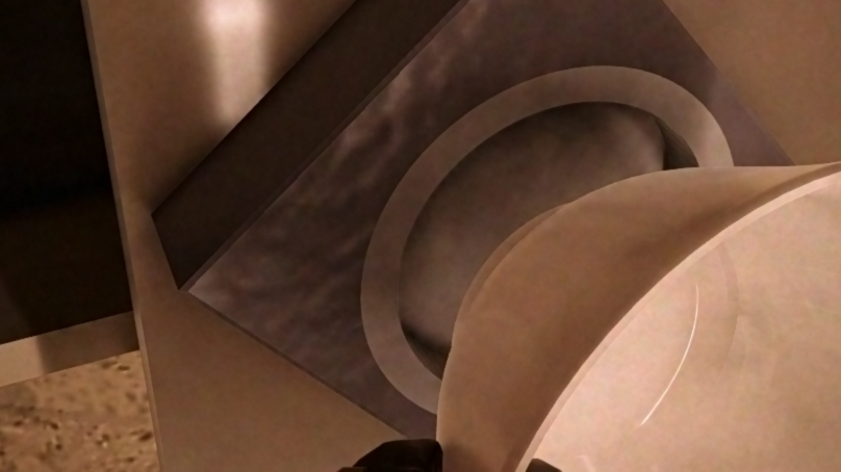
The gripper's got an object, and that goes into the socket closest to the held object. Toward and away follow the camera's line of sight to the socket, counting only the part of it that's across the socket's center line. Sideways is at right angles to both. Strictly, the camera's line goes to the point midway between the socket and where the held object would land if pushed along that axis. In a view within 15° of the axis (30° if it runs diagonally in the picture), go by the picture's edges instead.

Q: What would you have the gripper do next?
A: Swing the object's tail end 8° left, pivoting on its leading end. Move the object 8 mm right and 16 mm away from the camera. Then guide it straight in.

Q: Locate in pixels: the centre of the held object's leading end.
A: (565, 319)

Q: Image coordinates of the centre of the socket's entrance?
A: (557, 258)

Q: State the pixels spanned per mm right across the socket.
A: 4.1

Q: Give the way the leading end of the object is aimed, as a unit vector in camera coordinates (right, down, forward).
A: [-0.46, -0.37, 0.81]

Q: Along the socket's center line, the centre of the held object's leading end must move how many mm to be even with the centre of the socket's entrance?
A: 33 mm

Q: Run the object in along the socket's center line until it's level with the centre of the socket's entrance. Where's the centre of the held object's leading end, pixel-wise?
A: (500, 240)

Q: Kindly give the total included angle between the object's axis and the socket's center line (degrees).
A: 8°
